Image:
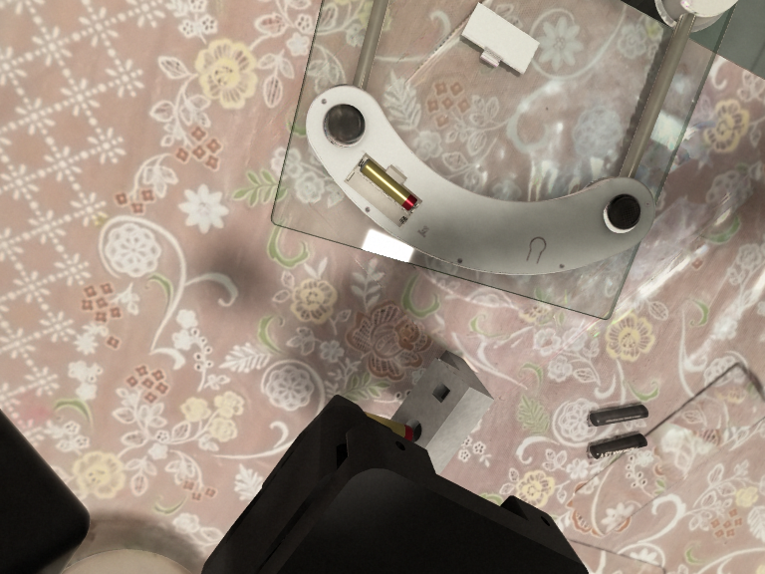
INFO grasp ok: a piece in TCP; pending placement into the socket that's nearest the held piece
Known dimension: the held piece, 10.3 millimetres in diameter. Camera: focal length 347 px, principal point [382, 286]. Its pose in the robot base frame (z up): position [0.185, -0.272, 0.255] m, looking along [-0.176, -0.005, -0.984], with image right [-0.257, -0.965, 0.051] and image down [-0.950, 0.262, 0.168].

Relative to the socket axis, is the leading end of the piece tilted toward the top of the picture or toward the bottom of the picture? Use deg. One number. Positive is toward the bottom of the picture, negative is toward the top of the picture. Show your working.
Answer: Leading end at [408, 435]
10 mm back along its center line: [396, 431]
If it were straight, that would be at [398, 432]
The difference has a component of 0.2 px toward the top of the picture
At about 1.96 px/mm, that's 0.2 / 1.96 = 0.1 mm
Its rear end leans asin(0.1 / 10) = 1° that way, so its leading end points toward the bottom of the picture
Answer: 1
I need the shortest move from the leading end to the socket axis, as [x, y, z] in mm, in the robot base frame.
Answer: [2.2, -1.4, -1.5]
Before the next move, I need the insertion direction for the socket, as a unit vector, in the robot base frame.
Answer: [-0.69, -0.50, -0.52]
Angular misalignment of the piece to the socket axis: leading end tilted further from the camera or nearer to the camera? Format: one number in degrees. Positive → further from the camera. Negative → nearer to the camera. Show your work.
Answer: Leading end at [408, 435]
10 mm back along its center line: [396, 431]
If it were straight, that would be at [398, 432]
The difference has a component of 2.1 px further from the camera
At about 1.43 px/mm, that's 2.1 / 1.43 = 1.5 mm
Its rear end leans asin(1.5 / 10) = 9° that way, so its leading end points nearer to the camera
Answer: -9
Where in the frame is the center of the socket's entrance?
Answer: [412, 430]
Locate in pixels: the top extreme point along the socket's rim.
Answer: [415, 419]
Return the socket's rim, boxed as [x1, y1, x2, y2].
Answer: [403, 419, 421, 442]
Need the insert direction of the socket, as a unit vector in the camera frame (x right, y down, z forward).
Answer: [0.64, 0.44, 0.63]
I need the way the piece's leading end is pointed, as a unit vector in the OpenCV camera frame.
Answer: [0.73, 0.43, 0.53]
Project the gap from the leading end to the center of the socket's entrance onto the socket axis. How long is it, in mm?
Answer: 2.7 mm
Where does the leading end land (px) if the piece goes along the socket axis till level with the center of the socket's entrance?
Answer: [411, 436]
